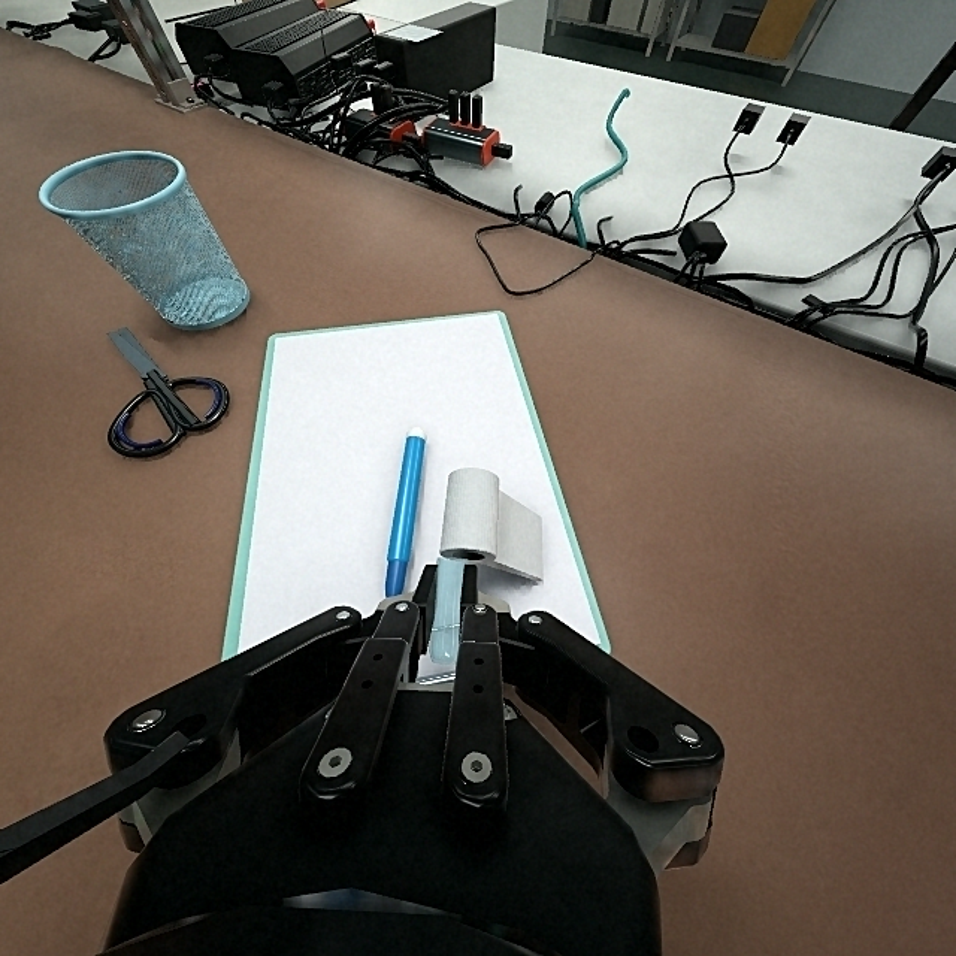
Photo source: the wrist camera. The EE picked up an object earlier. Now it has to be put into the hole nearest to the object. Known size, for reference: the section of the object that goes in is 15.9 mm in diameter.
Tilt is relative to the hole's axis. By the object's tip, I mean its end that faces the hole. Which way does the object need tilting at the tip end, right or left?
Right
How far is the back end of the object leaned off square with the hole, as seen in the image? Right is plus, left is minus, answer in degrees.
2°
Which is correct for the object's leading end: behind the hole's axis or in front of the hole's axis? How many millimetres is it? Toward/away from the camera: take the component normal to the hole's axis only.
Hard to tell from this view: somewhere between 10.0 mm in front and 4.0 mm behind. I'd look again from closer, or from another side.
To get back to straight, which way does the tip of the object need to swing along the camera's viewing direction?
Away from the camera
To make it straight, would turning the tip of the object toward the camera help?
No
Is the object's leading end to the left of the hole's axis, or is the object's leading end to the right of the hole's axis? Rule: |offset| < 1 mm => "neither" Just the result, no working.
left
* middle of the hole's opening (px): [468, 556]
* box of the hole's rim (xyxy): [451, 551, 484, 560]
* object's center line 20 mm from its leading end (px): [450, 602]
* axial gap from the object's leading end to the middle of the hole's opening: 2.0 mm
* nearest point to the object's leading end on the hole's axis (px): [467, 560]
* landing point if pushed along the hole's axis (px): [453, 555]
